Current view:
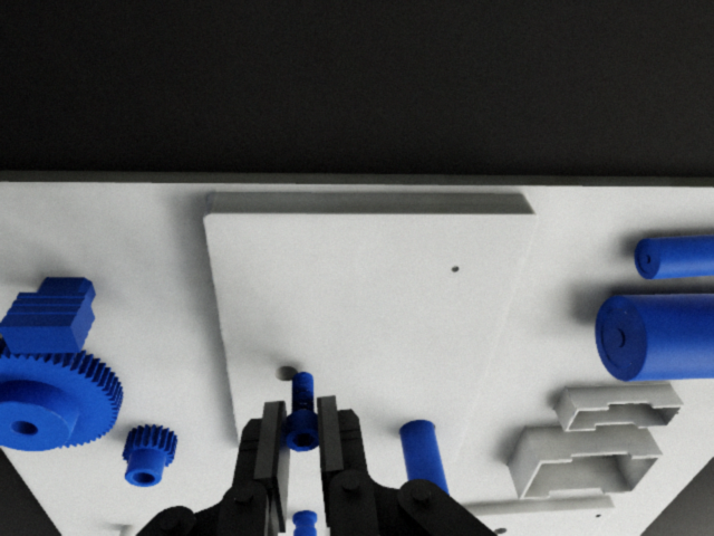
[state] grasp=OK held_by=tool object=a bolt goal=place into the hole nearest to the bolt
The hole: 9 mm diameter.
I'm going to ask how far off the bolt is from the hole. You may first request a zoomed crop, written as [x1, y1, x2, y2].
[250, 300, 400, 450]
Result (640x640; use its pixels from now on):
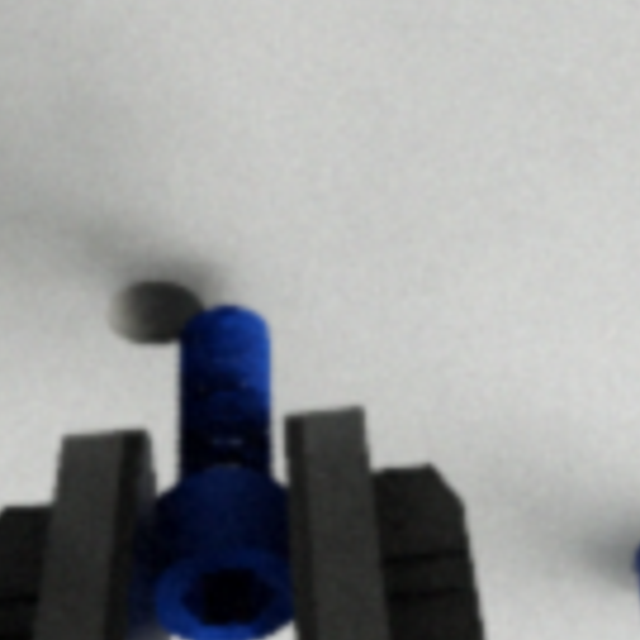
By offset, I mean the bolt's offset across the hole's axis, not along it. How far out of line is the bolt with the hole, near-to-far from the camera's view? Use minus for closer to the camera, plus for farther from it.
-2.2 mm
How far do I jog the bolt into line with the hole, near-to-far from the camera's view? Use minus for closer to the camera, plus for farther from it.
+2.2 mm
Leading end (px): [224, 336]
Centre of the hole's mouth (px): [154, 314]
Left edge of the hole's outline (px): [104, 315]
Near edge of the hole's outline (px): [153, 283]
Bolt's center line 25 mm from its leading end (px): [226, 565]
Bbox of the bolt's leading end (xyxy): [177, 303, 270, 368]
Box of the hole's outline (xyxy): [104, 283, 202, 345]
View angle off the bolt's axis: 47°
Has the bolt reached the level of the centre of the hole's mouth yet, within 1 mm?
No
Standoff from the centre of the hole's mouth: 4.3 mm
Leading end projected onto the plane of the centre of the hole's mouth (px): [223, 298]
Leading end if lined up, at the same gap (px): [153, 352]
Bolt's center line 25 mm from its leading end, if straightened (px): [225, 582]
